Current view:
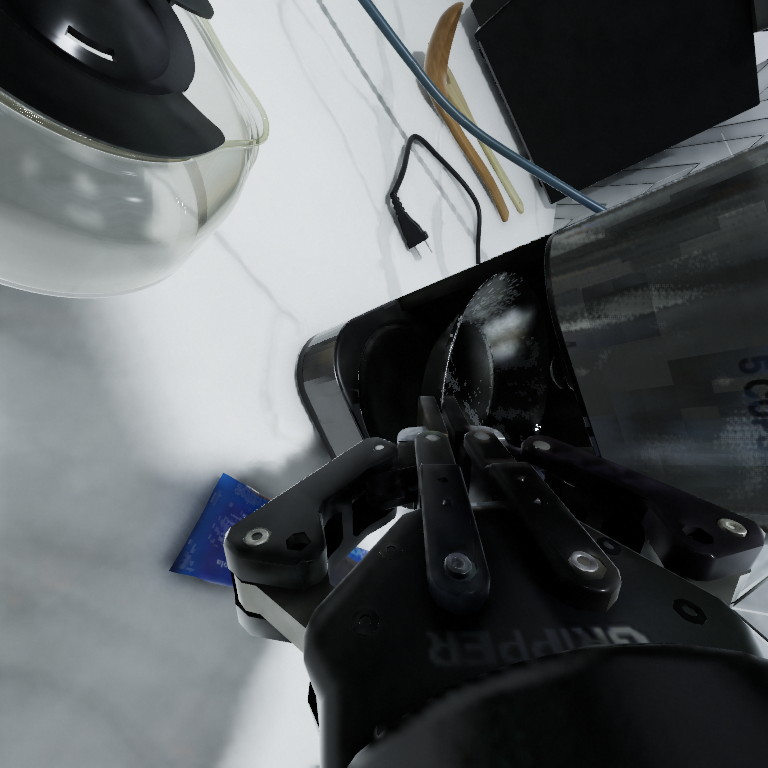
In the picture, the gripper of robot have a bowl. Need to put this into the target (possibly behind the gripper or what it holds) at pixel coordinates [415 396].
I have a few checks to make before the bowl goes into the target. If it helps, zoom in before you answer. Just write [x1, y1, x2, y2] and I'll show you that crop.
[240, 220, 580, 560]
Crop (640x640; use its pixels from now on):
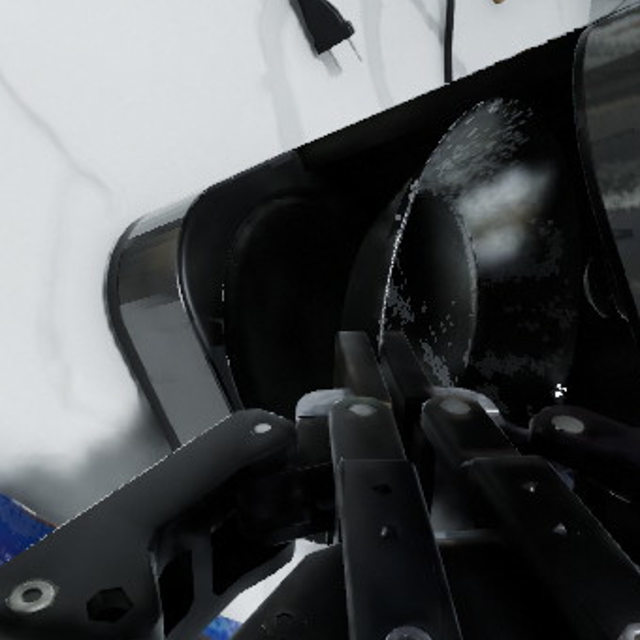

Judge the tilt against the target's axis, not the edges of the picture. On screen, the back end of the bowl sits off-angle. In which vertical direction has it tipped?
Down

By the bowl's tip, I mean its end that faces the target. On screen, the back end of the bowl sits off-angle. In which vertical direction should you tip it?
Up

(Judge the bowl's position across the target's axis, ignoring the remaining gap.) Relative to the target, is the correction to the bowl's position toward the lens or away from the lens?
Away from the lens

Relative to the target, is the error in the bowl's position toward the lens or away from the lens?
Toward the lens
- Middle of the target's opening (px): (330, 331)
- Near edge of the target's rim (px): (224, 350)
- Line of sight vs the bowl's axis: 59 degrees
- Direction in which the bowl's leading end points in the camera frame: [-0.73, -0.10, 0.68]
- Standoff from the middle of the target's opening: 51.1 mm
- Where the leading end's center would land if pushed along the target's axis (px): (299, 342)
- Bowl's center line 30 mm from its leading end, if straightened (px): (504, 305)
